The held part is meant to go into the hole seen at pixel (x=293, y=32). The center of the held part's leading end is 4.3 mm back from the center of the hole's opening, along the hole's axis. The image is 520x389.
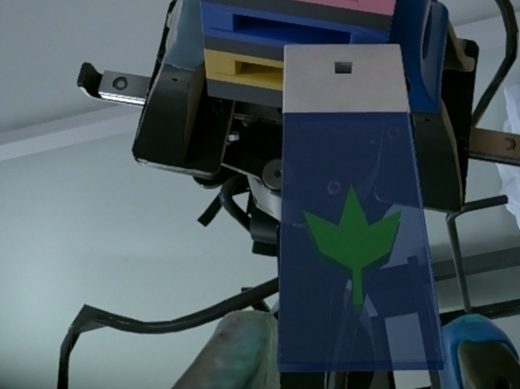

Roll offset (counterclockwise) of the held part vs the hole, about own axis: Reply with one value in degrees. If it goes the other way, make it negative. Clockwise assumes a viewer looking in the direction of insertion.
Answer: 3.9
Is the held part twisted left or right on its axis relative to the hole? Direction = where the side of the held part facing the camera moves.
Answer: left
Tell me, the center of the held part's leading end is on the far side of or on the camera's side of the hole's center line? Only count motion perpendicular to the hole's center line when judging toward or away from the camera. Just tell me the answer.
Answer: camera's side
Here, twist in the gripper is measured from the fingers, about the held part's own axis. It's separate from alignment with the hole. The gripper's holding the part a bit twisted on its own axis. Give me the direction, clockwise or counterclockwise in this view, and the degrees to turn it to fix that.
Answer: Counterclockwise, 2.1°
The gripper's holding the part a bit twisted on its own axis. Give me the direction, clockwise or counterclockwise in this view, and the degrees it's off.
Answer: Clockwise, 2.1°
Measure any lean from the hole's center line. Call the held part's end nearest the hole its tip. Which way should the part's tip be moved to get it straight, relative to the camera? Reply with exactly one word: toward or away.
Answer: toward
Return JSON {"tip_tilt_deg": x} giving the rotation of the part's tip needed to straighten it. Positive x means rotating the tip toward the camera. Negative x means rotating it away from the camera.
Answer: {"tip_tilt_deg": 8.1}
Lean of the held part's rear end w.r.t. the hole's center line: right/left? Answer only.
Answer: right
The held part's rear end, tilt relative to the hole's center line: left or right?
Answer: right
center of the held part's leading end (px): (342, 49)
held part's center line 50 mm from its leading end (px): (353, 228)
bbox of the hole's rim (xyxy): [236, 16, 352, 49]
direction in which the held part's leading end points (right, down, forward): [-0.02, -0.70, 0.71]
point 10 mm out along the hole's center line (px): (285, 63)
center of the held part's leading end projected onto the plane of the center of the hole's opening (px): (344, 36)
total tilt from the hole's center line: 12.1°
